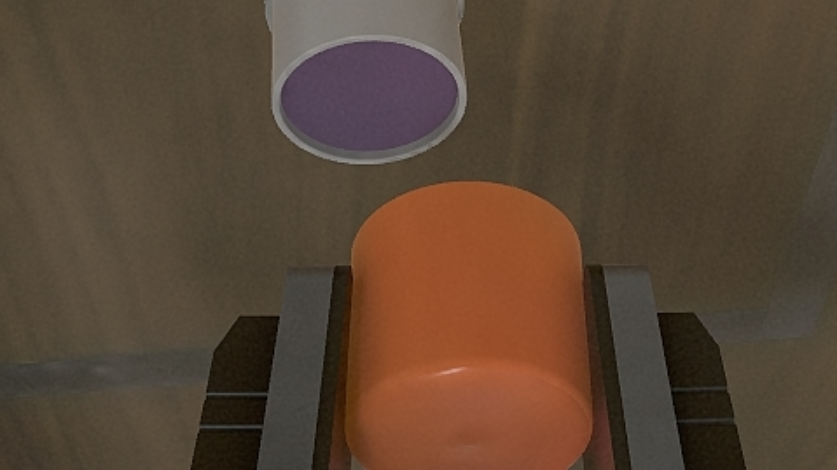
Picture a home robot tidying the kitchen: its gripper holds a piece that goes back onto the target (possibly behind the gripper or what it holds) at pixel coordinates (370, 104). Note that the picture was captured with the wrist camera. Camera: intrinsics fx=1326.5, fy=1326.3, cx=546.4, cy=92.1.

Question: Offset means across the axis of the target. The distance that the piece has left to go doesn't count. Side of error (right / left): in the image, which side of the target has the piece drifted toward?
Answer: Right
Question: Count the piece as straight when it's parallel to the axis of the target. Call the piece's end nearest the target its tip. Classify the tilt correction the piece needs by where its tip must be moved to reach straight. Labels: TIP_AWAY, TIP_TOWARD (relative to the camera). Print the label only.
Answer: TIP_TOWARD
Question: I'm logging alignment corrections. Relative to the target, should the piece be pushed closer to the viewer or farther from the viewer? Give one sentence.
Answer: It should be pushed closer to the viewer.
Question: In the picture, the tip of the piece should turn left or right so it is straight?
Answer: left
